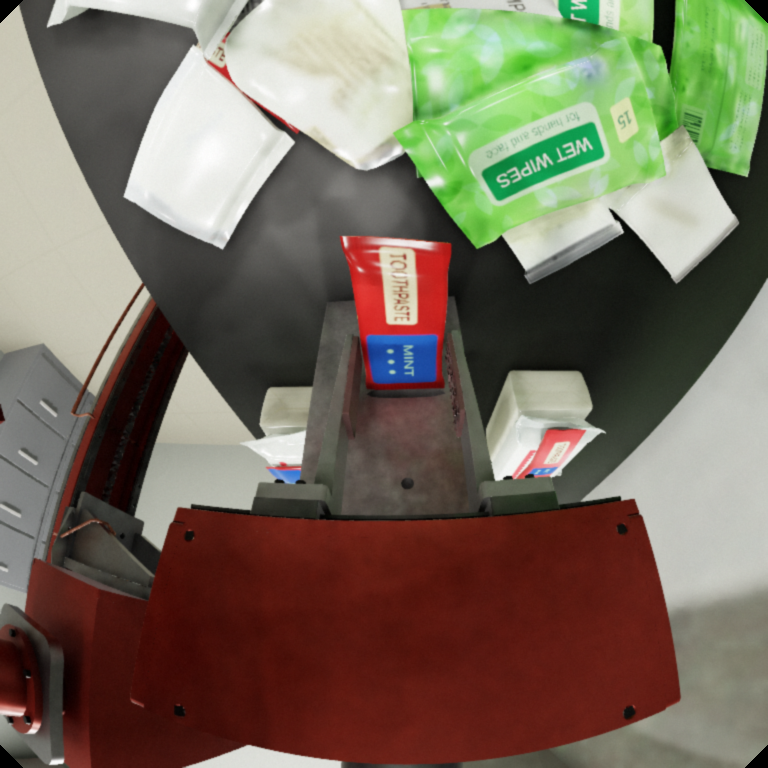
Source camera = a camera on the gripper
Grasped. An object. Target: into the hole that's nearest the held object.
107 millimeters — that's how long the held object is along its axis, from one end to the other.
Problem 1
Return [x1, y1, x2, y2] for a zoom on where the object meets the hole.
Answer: [280, 210, 560, 490]
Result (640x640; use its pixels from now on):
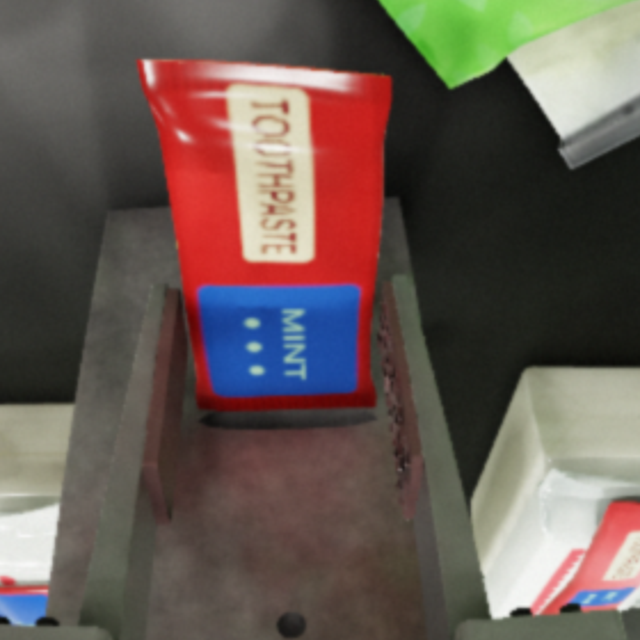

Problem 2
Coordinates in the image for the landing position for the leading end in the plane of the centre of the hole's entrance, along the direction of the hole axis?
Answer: (287, 411)

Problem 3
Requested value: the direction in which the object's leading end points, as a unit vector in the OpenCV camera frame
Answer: [0.09, 0.59, 0.80]

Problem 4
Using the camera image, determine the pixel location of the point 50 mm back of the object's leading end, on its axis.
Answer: (277, 277)

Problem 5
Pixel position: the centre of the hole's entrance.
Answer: (287, 419)

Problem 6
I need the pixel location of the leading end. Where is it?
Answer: (286, 408)

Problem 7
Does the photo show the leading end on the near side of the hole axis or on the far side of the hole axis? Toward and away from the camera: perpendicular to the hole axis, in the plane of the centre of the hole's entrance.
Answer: far side

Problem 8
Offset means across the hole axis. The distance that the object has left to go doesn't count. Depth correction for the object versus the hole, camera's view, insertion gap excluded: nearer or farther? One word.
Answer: nearer

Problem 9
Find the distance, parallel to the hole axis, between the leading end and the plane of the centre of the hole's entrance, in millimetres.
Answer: 1.5 mm

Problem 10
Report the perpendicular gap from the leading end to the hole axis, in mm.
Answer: 2.4 mm
